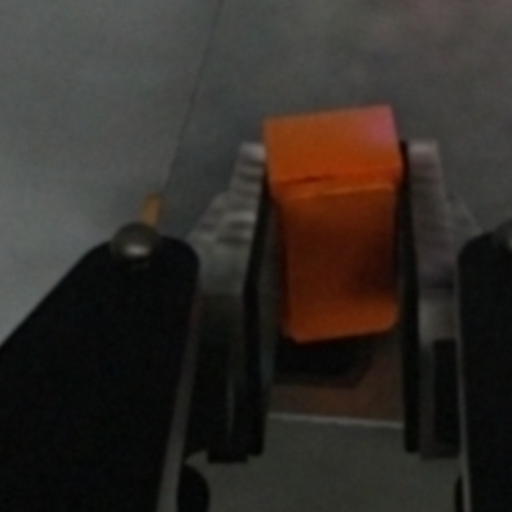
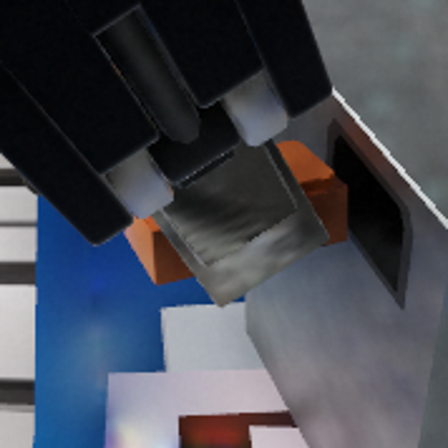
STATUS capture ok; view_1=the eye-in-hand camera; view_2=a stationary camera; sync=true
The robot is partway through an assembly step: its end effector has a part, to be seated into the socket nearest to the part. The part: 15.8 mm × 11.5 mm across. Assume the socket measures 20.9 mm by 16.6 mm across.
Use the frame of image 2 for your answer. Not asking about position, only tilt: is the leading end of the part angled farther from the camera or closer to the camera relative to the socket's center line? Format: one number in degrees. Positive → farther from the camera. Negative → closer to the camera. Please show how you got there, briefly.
If it were straight, the part would be seen about 69° from end-on
It's seen about 66° from end-on
Its back end leans 69 - 66 = 3° closer to the camera, so its leading end points farther from the camera
Answer: 3

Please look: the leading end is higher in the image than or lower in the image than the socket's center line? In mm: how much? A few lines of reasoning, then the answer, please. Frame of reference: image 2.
Leading end at (324, 185), socket at (364, 208)
Gap along the axis ≈ 2.9 mm
Pushed straight in, it lands at (341, 180)
Its miss has a component of 33.0 px up in the image
Scale that way ≈ 6.45 px/mm
Offset = 33.0 / 6.45 = 5.1 mm
Answer: Higher, 5.1 mm

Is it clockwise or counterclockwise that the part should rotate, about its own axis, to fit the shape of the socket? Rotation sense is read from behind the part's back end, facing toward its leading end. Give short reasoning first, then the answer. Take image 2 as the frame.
Across its leading end, its midline runs from (323, 154) to (324, 216)
Matched to the socket, that would run from (328, 158) to (320, 211)
So it's rolled about 14° counterclockwise
Answer: Clockwise

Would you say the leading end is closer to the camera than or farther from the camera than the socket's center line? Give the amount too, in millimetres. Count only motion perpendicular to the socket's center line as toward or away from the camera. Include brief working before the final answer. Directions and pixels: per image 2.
Image 2: leading end at (324, 185), socket at (364, 208)
Image 1: leading end at (338, 304), socket at (283, 319)
Let g be the gap along the axis, d the offset away from image 2's camera, and s the offset downward in image 2
s ≈ -5.1 mm
In image 2 it looks 4.8 mm out along the axis: 0.92 g + 0.38 d + 0.01 s = 4.8
In image 1 it looks 7.5 mm across the axis (right is positive): 0.8 d - 0.6 s = 7.5
Solving: g = 3.0 mm, d = 5.6 mm
Answer: Farther, 5.6 mm
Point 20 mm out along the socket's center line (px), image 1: (277, 218)
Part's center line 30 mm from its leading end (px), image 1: (332, 157)
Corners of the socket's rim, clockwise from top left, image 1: (218, 265), (365, 275), (353, 377), (194, 365)
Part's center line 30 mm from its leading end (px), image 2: (147, 225)
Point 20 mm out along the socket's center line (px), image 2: (243, 242)
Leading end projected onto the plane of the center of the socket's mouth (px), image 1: (338, 318)

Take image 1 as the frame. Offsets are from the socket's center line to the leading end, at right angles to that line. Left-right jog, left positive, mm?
7.5 mm

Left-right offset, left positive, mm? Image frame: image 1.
-7.5 mm
